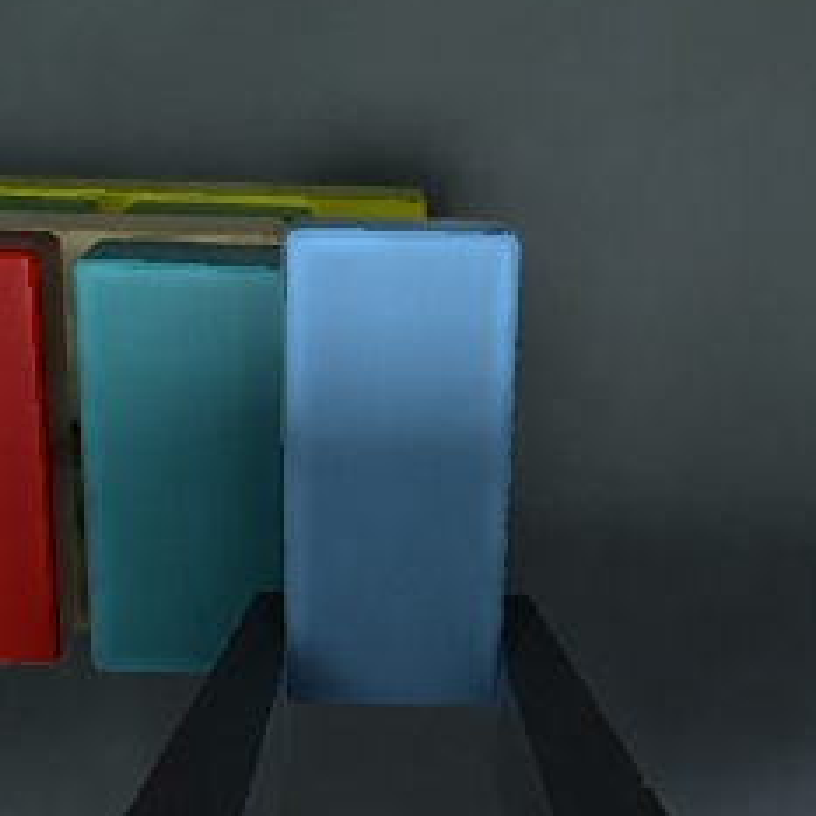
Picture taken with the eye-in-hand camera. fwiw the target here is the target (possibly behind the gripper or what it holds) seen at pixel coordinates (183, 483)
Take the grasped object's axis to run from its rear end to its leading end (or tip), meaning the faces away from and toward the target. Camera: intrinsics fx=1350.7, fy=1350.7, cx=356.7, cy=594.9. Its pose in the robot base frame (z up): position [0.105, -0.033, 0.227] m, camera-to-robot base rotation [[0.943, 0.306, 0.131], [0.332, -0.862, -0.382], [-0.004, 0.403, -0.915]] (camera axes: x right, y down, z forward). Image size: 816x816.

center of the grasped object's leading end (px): (393, 450)
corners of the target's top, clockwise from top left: (67, 256), (291, 264), (286, 681), (89, 675)
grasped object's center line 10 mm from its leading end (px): (395, 470)
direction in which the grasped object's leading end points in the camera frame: [0.00, -0.33, 0.94]
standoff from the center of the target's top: 2.9 mm
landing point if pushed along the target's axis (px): (393, 443)
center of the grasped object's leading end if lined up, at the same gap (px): (181, 490)
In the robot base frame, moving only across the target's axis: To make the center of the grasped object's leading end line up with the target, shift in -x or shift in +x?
-x
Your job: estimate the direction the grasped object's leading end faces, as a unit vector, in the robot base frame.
[0.02, -0.07, -1.00]
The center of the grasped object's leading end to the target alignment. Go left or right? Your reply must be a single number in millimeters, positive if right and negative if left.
-25.3
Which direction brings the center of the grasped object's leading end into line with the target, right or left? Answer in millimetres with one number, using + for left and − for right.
25.3
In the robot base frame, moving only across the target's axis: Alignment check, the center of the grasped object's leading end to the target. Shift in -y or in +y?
-y
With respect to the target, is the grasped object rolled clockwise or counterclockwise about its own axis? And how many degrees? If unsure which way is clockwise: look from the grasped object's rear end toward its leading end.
1° counterclockwise
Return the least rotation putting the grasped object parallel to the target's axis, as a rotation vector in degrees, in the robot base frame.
[4, 1, 0]
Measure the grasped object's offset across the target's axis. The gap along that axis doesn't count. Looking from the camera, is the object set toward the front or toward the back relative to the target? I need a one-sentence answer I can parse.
It is set toward the front.
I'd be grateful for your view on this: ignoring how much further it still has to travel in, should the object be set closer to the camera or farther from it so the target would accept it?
farther
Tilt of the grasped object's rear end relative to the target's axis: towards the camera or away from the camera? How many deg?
4° towards
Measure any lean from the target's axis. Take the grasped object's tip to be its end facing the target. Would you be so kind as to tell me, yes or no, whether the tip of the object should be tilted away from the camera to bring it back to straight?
No
